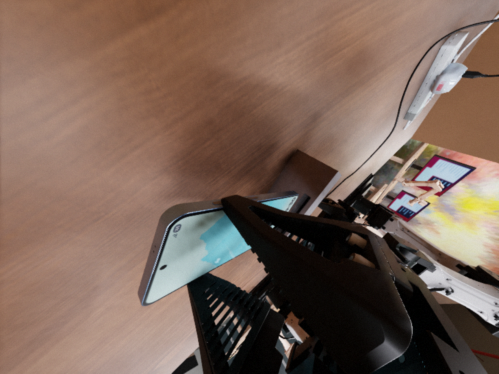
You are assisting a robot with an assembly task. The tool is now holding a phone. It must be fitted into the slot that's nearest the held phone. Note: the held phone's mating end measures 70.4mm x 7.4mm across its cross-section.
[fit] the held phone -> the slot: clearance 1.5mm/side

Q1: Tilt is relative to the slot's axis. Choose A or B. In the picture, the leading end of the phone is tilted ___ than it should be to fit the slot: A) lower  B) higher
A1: B

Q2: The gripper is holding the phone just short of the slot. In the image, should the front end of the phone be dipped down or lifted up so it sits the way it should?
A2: down

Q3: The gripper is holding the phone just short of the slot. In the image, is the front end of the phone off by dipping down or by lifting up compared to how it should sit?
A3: up
